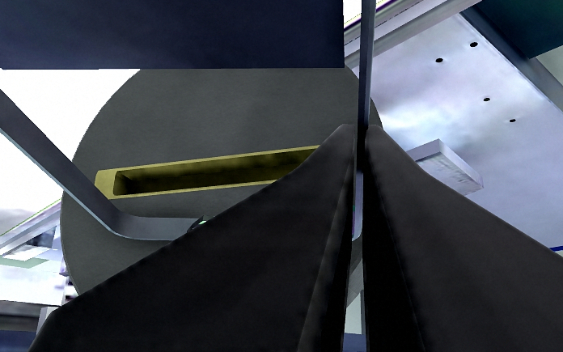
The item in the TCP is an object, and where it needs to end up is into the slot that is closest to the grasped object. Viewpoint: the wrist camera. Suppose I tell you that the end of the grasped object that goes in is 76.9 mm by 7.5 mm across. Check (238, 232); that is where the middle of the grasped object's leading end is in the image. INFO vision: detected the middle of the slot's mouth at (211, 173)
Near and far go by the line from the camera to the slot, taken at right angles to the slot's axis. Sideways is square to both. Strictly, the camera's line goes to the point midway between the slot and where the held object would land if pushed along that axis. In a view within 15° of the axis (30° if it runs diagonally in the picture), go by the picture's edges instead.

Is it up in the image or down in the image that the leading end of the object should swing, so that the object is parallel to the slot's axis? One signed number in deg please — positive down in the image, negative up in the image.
-11
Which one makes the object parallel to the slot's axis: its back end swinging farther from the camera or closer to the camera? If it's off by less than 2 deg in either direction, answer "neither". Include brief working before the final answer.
Leading end at (238, 232)
50 mm back along its center line: (193, 150)
If it were straight, that would be at (152, 172)
The difference has a component of 14.1 px closer to the camera
At about 3.62 px/mm, that's 14.1 / 3.62 = 3.9 mm
Its back end leans asin(3.9 / 50) = 4° that way, so its leading end points farther from the camera
Final answer: farther
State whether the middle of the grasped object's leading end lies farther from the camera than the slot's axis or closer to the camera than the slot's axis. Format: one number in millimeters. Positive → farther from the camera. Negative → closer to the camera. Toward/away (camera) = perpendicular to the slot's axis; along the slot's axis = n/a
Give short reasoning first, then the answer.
Leading end at (238, 232), slot at (211, 173)
Gap along the axis ≈ 9.4 mm
Pushed straight in, it lands at (249, 239)
Its miss has a component of 71.1 px closer to the camera
Scale that way ≈ 2.52 px/mm
Offset = 71.1 / 2.52 = 28.2 mm
Final answer: -28.2
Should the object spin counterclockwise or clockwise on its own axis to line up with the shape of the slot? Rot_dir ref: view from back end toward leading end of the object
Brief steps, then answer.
Across its leading end, its midline runs from (132, 229) to (348, 234)
Matched to the slot, that would run from (131, 233) to (348, 230)
So it's rolled about 2° clockwise
Final answer: counterclockwise
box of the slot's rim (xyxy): [111, 147, 319, 196]
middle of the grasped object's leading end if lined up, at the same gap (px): (199, 162)
